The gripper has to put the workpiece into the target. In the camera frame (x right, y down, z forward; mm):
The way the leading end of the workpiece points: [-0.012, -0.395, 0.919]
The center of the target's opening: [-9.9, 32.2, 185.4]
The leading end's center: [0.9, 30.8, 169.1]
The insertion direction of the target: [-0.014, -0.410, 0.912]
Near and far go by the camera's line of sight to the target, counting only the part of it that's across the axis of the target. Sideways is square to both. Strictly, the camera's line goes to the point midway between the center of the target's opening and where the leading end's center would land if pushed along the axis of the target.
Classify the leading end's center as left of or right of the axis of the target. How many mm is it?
Right, 10 mm
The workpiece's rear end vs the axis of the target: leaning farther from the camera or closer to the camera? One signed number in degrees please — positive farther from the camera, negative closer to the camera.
-1
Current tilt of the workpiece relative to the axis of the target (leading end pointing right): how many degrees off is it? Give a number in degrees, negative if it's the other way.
0
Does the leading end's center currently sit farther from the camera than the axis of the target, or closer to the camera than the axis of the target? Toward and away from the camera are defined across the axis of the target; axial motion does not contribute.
Closer
